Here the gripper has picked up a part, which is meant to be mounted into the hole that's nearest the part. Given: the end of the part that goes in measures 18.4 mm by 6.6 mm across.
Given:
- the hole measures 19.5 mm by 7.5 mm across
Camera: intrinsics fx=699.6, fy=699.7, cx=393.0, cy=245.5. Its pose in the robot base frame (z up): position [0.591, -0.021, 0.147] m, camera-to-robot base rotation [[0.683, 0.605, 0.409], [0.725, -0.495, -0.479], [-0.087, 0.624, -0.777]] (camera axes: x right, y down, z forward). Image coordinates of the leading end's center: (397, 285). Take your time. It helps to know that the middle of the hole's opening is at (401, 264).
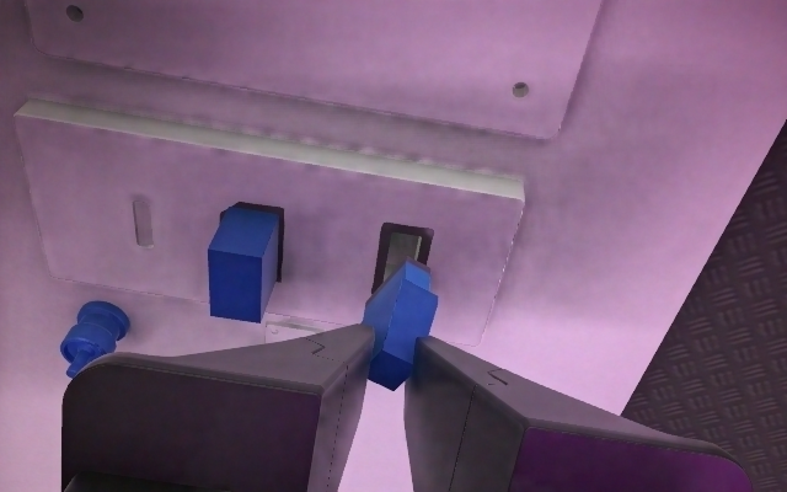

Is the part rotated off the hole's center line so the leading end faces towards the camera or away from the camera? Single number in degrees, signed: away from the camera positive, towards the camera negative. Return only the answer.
-1

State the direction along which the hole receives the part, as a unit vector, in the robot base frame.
[0.00, 0.00, -1.00]

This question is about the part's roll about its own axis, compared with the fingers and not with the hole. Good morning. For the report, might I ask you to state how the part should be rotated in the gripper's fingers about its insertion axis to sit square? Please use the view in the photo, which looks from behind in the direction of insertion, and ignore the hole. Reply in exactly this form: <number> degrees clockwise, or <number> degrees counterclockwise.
23 degrees counterclockwise

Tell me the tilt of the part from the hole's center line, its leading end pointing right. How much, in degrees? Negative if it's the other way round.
-1

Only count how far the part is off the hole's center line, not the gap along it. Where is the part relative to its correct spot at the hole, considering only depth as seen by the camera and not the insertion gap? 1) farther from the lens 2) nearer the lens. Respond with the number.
2

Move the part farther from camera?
Yes

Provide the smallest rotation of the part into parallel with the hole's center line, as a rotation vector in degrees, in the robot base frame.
[0, -1, 0]

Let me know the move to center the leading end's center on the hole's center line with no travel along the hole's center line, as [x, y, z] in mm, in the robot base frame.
[1.4, -1.2, 0.0]

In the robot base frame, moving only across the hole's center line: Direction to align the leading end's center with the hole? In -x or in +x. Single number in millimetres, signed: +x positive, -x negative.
1.4

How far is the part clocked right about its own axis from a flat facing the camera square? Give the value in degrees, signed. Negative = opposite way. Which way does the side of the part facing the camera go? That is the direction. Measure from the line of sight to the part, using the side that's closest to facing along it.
28

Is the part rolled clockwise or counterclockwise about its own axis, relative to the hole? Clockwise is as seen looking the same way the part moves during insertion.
clockwise
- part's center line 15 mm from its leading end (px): (392, 332)
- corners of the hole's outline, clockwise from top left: (391, 231), (422, 236), (409, 295), (381, 290)
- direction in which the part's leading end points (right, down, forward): [0.08, -0.64, 0.77]
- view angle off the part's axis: 43°
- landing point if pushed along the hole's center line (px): (400, 259)
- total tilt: 1°
